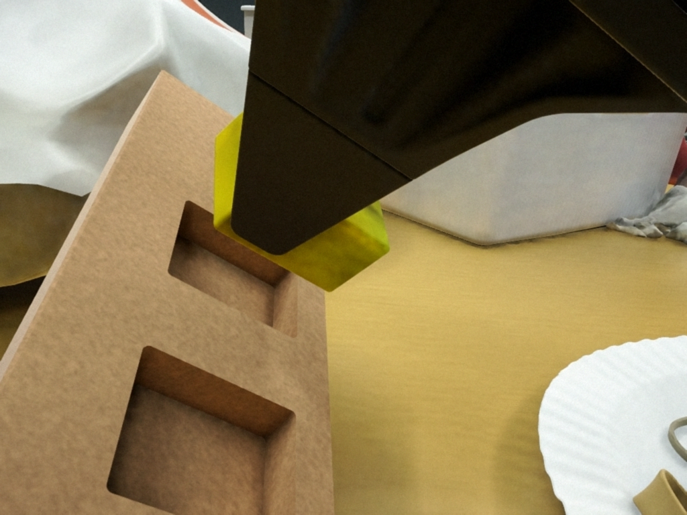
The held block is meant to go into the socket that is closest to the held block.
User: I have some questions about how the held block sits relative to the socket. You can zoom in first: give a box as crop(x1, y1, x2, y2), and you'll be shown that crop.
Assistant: crop(0, 20, 370, 390)
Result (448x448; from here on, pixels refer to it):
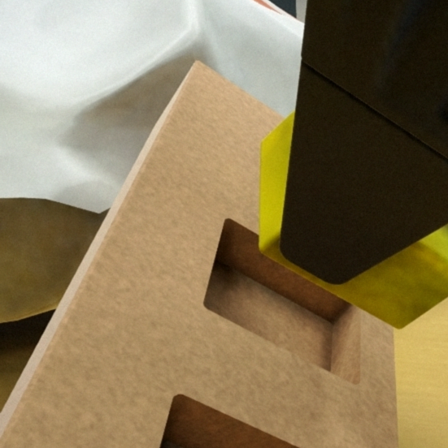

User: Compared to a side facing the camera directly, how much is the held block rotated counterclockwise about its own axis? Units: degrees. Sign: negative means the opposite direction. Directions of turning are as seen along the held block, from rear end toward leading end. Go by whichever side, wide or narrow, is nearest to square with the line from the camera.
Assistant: 34

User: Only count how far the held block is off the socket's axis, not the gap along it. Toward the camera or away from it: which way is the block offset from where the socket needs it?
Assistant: Toward

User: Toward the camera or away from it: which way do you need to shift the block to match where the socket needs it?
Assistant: Away

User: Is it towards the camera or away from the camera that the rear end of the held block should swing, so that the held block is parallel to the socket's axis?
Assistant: Away

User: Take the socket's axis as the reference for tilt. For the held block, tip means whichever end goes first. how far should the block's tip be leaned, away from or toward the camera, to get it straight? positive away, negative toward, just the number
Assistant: -3°

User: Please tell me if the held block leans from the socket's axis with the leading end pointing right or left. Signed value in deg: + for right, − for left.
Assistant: -9

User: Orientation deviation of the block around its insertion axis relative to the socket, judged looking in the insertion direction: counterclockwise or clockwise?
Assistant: counterclockwise

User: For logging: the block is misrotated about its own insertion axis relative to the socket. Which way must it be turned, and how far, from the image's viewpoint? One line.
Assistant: clockwise 10 degrees

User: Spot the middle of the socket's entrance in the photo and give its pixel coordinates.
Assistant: (290, 299)

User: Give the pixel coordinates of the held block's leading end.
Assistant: (329, 238)

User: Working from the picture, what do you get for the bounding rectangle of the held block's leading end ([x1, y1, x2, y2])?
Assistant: [253, 141, 400, 333]

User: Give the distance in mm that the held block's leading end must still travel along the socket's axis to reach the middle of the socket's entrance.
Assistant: 18.8 mm

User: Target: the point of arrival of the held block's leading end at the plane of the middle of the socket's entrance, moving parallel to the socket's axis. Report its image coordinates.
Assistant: (272, 304)

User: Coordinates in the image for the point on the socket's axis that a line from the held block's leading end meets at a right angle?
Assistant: (346, 234)
